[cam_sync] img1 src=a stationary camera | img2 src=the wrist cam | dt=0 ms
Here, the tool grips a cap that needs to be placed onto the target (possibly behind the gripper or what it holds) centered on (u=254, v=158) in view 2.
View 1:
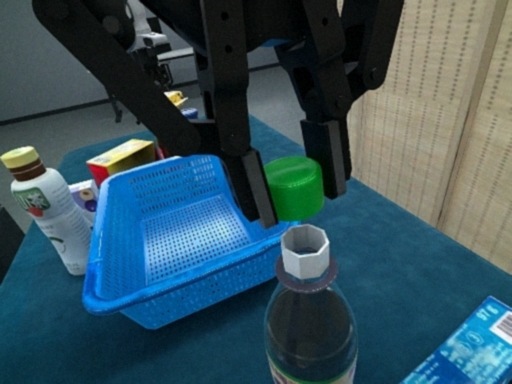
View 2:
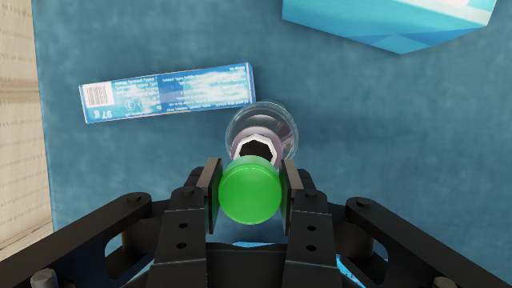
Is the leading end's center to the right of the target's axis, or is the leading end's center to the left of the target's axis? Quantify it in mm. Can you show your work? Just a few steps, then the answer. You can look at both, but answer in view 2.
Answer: Leading end at [250, 183], target at [254, 158]
Gap along the axis ≈ 17.5 mm
Pushed straight on, it lands at [253, 174]
Its miss has a component of 1.4 px to the left
Scale that way ≈ 1.7 px/mm
Offset = 1.4 / 1.7 = 0.8 mm
Final answer: 0.8 mm left

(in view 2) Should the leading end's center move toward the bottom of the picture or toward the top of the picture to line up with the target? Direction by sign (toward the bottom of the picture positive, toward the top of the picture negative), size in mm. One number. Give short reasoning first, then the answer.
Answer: Leading end at [250, 183], target at [254, 158]
Gap along the axis ≈ 17.5 mm
Pushed straight on, it lands at [253, 174]
Its miss has a component of 16.6 px toward the bottom of the picture
Scale that way ≈ 1.66 px/mm
Offset = 16.6 / 1.66 = 10.0 mm
Final answer: -10.0
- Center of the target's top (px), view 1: [304, 239]
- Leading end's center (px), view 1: [293, 202]
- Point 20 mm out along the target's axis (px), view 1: [302, 208]
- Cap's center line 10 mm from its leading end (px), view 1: [290, 185]
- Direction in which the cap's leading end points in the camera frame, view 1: [0.20, 0.82, 0.53]
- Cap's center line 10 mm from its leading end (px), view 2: [250, 189]
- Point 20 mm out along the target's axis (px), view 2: [251, 166]
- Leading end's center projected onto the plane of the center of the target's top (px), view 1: [295, 228]

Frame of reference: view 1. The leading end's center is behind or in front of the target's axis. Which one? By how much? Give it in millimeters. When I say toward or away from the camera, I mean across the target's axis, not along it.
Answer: 9.1 mm behind

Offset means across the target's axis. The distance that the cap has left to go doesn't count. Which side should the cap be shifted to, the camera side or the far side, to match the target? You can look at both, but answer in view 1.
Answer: The camera side, 9.1 mm.
